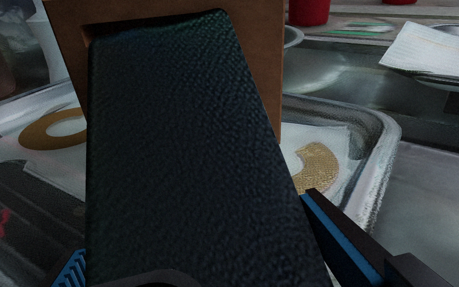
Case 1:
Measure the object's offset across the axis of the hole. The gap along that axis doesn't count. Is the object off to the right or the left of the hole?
It's off to the right.
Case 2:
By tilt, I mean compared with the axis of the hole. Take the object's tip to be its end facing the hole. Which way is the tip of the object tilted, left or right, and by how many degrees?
Left, 3 degrees
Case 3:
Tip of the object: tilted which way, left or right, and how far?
3° to the left
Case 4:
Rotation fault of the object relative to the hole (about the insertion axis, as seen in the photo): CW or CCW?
CCW
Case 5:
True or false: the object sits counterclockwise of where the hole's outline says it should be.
True.
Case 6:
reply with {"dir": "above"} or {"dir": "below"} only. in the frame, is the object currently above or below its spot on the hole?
{"dir": "above"}
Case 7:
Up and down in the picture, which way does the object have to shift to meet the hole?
Down
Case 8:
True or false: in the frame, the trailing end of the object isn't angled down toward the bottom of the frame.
False
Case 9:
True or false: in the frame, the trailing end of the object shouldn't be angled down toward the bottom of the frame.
True
